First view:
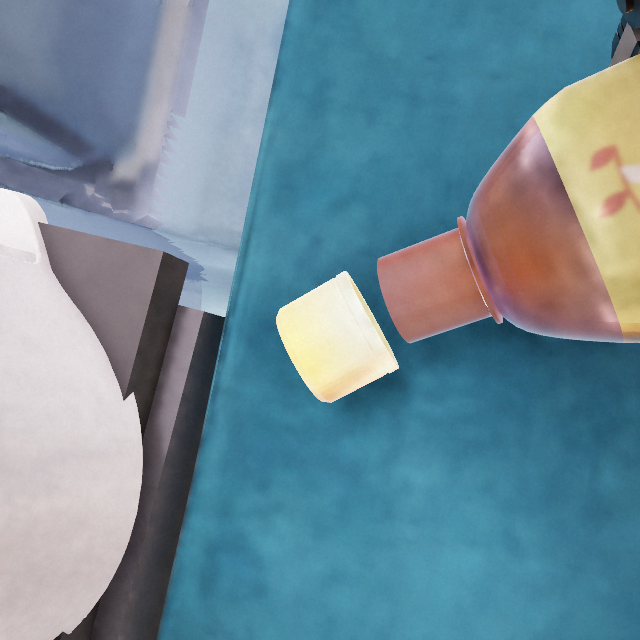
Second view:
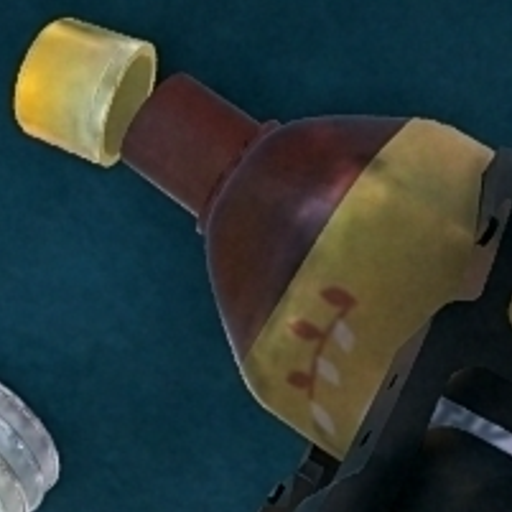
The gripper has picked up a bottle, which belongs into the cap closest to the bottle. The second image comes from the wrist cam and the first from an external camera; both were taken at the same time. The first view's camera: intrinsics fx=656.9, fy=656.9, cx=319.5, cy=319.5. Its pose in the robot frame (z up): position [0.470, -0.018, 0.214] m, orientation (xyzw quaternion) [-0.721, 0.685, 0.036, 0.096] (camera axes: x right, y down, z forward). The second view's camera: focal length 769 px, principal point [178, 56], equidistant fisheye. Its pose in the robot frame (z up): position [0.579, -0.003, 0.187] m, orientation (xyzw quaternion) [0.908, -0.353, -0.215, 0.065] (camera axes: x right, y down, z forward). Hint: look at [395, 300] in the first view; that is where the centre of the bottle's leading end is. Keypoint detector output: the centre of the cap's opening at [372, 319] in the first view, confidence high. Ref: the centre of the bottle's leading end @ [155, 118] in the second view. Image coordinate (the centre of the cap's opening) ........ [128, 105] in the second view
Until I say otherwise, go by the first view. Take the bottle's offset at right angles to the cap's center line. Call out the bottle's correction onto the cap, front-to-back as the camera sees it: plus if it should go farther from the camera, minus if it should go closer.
+3.2 mm
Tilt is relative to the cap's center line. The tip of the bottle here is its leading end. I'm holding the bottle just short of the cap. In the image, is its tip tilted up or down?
Up
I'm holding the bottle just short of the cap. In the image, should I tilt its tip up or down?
Down
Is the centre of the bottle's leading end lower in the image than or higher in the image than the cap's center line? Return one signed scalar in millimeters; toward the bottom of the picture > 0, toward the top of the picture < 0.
-1.5
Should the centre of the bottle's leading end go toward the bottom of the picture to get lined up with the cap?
Yes
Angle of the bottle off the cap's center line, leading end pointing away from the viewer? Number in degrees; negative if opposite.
+12
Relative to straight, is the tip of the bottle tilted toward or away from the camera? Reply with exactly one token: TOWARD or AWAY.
AWAY
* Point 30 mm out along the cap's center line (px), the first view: [467, 266]
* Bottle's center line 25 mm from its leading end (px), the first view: [482, 267]
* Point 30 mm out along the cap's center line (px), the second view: [247, 148]
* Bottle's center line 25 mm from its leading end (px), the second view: [243, 178]
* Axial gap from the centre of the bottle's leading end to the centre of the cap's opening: 8.1 mm
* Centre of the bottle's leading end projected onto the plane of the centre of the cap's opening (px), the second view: [123, 106]
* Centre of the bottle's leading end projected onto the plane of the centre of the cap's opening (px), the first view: [369, 314]
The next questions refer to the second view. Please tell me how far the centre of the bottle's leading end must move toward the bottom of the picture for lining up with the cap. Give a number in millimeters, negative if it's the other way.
-0.6
